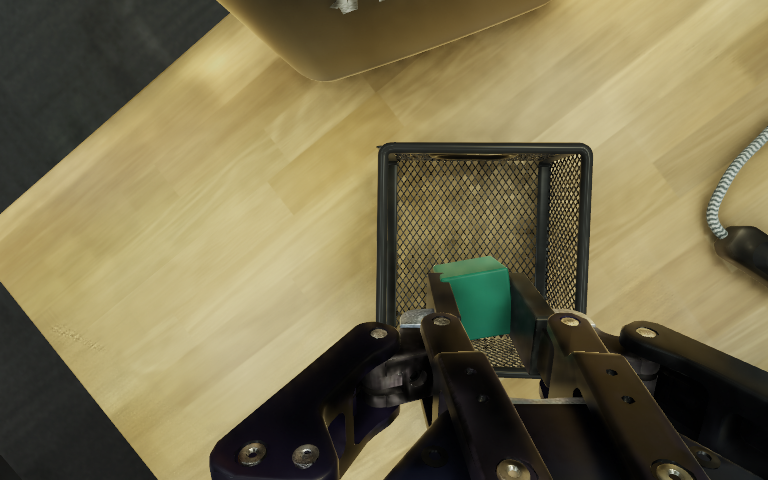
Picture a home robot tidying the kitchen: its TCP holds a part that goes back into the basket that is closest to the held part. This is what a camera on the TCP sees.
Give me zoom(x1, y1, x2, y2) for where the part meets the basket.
zoom(270, 20, 700, 450)
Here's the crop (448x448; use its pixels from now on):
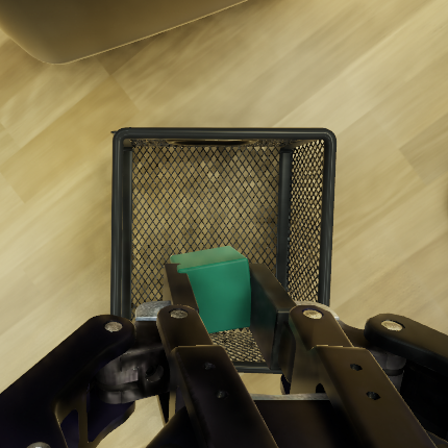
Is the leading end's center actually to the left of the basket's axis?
Yes
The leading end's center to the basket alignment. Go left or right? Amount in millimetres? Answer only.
Right, 10 mm
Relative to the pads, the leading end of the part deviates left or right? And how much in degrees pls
0°
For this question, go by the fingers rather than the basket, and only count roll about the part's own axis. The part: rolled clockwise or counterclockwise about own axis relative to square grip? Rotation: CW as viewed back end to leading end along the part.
Counterclockwise
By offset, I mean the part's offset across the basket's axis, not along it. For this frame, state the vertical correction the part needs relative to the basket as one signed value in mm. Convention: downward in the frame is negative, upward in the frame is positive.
+9 mm
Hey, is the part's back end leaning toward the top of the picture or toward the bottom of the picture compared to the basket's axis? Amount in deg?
Down, 5°
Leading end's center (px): (204, 280)
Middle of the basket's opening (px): (219, 252)
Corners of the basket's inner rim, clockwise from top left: (121, 137), (326, 137), (317, 366), (119, 360)
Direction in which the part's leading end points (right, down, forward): [0.01, -0.16, 0.99]
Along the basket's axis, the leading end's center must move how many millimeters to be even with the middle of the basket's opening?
Hard to tell from nearly end-on: about 19 to 41 mm. A side view would help.
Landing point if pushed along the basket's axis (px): (198, 271)
